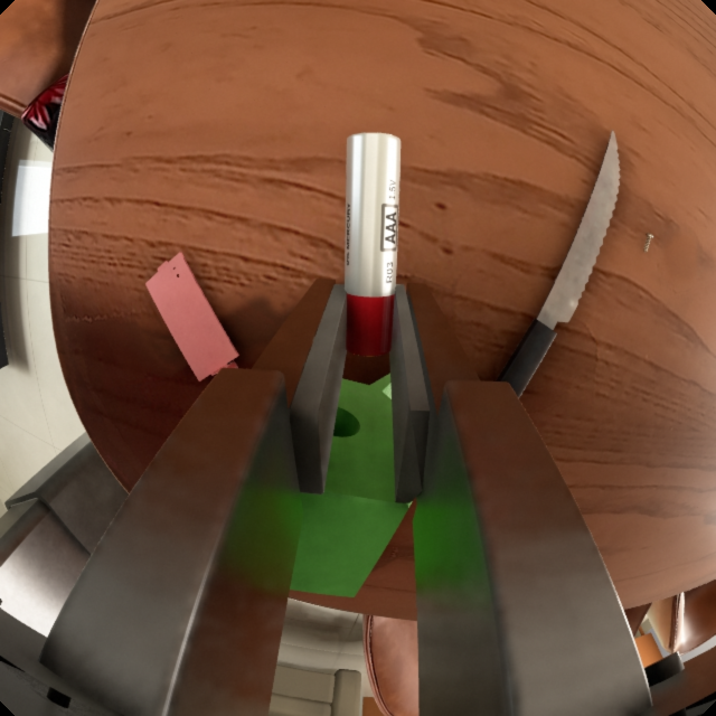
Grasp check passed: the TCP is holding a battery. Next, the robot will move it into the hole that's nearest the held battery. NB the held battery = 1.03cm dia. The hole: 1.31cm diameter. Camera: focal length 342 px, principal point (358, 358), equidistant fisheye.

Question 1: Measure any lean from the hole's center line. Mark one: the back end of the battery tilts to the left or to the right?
left
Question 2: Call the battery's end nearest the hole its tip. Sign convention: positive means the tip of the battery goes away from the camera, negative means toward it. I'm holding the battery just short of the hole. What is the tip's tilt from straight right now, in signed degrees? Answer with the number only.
4.8
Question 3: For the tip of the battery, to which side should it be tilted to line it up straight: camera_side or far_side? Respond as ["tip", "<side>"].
["tip", "camera_side"]
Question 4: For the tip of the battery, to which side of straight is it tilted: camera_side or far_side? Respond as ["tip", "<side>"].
["tip", "far_side"]
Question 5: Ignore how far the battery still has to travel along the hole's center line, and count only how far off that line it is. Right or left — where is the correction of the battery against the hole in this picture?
Left
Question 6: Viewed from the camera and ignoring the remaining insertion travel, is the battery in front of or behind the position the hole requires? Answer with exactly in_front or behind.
behind
